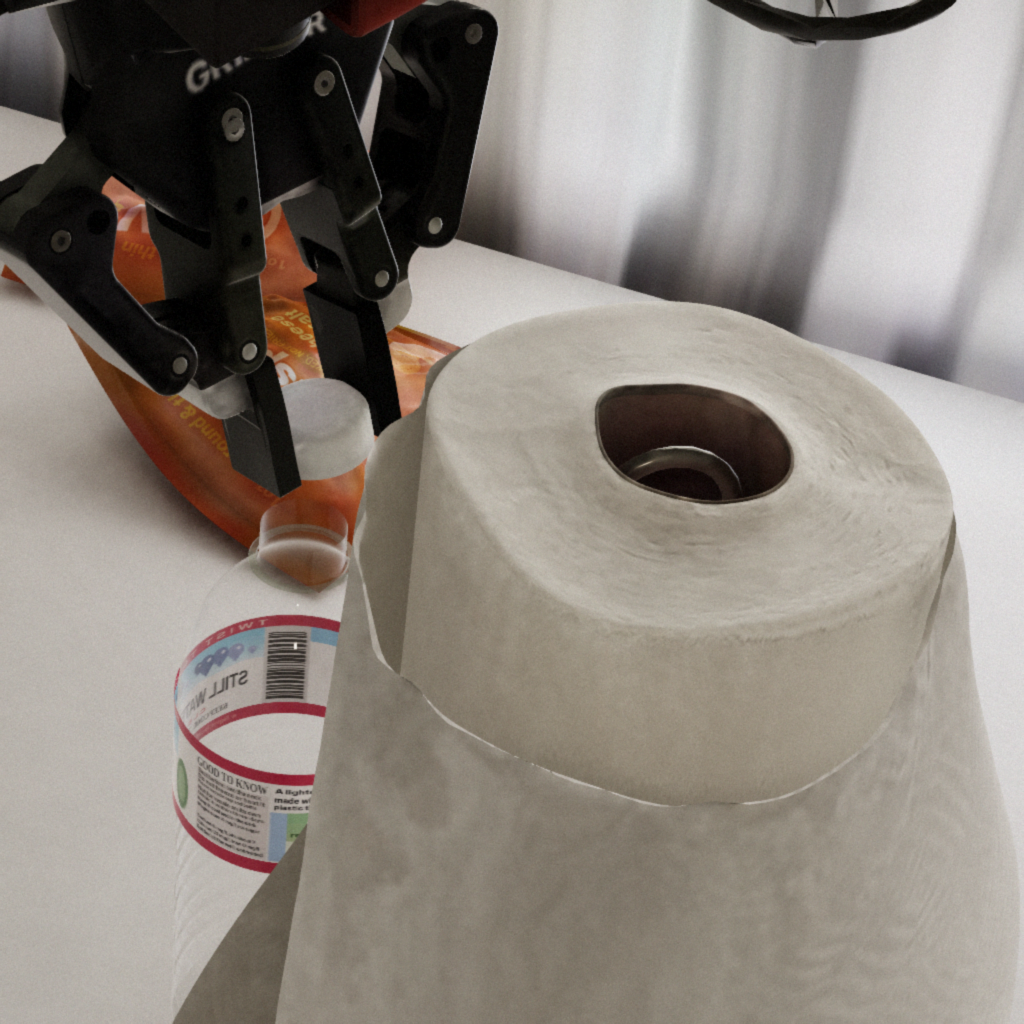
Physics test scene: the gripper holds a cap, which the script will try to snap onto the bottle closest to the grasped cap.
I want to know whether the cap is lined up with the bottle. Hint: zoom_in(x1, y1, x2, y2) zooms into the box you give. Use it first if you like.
zoom_in(190, 400, 430, 640)
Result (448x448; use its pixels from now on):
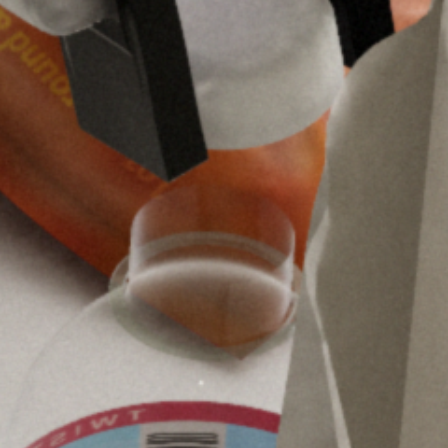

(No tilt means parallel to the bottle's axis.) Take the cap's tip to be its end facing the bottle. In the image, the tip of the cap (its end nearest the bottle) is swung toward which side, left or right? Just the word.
right

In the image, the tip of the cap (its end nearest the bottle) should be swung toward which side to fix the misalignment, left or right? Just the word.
left

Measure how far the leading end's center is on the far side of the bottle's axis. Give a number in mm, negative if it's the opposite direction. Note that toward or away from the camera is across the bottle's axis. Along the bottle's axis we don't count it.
1

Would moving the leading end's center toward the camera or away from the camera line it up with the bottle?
Toward
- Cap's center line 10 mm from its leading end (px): [230, 26]
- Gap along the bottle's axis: 24 mm
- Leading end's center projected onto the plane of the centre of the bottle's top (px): [230, 229]
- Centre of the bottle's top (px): [212, 234]

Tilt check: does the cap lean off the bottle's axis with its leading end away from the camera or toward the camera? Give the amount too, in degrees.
Away, 1.3°
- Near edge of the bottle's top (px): [209, 285]
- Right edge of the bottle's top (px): [295, 239]
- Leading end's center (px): [239, 86]
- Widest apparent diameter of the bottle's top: 164 px
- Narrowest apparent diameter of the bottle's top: 101 px
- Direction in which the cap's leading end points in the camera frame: [0.07, 0.77, 0.63]
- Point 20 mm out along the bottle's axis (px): [219, 117]
